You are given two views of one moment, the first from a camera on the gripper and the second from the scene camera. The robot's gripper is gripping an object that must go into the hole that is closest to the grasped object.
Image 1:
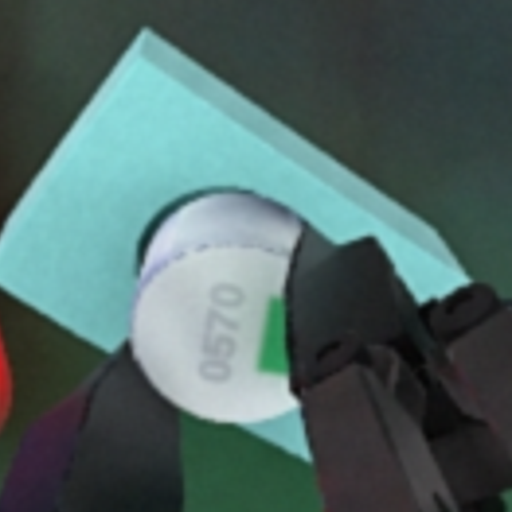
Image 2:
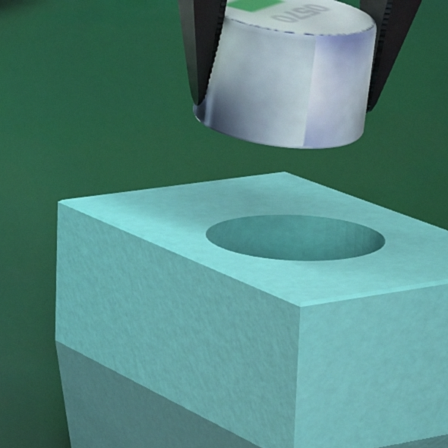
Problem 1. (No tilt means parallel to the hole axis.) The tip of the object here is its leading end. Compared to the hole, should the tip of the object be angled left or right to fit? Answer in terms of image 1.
Left.
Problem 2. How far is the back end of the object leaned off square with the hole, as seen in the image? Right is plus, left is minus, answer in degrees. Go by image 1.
-6°
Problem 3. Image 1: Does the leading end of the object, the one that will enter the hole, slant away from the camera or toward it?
away
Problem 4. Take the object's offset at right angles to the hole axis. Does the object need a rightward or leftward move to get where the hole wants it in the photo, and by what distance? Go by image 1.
Leftward, 2.7 mm
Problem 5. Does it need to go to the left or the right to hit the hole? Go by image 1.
left
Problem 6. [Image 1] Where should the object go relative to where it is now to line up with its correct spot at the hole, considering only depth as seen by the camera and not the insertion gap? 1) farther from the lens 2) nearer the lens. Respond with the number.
1
